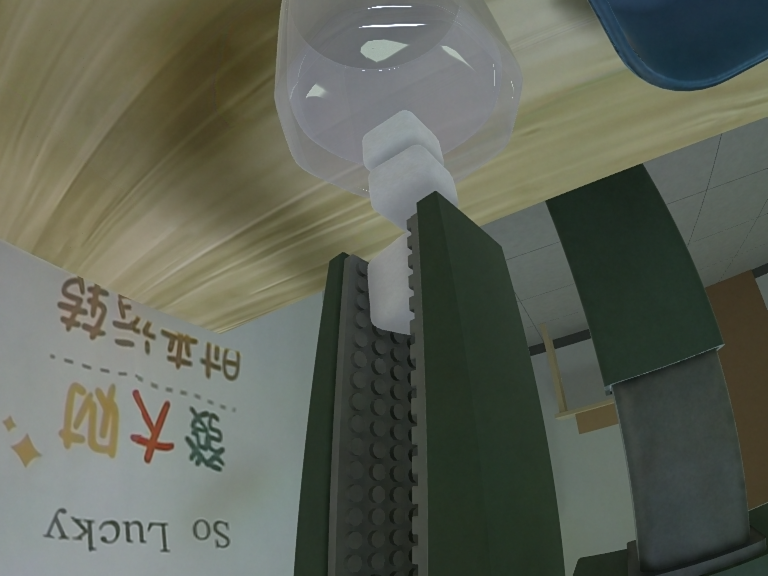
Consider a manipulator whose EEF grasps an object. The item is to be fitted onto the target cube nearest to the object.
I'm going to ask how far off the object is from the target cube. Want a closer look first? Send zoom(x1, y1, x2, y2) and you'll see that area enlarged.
zoom(340, 160, 530, 350)
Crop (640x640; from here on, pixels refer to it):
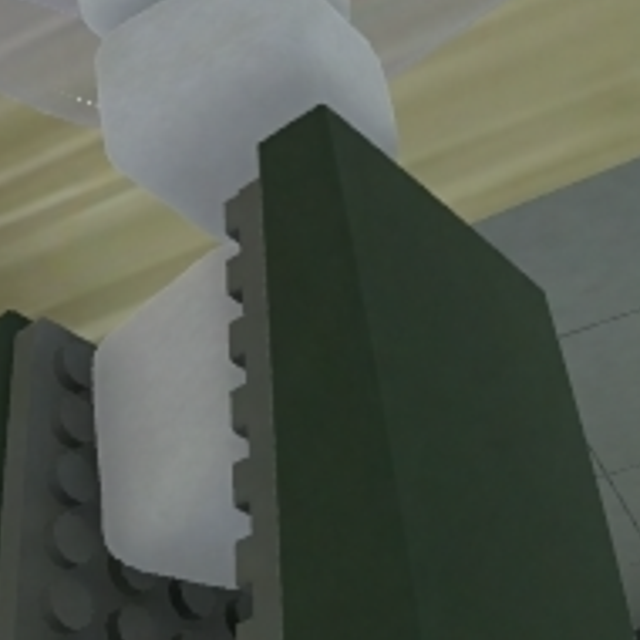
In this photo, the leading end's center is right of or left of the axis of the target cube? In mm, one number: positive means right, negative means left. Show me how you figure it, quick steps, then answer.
Leading end at [227, 306], target cube at [259, 173]
Gap along the axis ≈ 10.1 mm
Pushed straight on, it lands at [208, 181]
Its miss has a component of 51.8 px left
Scale that way ≈ 14.88 px/mm
Offset = 51.8 / 14.88 = 3.5 mm
Answer: -3.5
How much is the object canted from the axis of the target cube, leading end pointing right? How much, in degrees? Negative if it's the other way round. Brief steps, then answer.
Leading end at [227, 306]
10 mm back along its center line: [246, 448]
If it were straight, that would be at [248, 448]
The difference has a component of 1.8 px left
At about 16.81 px/mm, that's 1.8 / 16.81 = 0.1 mm
Its rear end leans asin(0.1 / 10) = 1° that way, so its leading end points right
Answer: +1
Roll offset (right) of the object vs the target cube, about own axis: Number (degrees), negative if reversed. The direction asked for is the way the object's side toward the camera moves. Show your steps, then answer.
Across its leading end, its midline runs from [148, 280] to [299, 330]
Matched to the target cube, that would run from [169, 267] to [279, 341]
So it's rolled about 17° left
Answer: -17
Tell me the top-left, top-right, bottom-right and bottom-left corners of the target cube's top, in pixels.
[102, 170], [293, 65], [407, 177], [231, 262]
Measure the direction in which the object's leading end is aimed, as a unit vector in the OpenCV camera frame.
[-0.08, -0.89, 0.45]
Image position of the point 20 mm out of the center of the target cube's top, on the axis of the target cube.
[305, 438]
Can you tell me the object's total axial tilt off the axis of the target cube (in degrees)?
1 degree
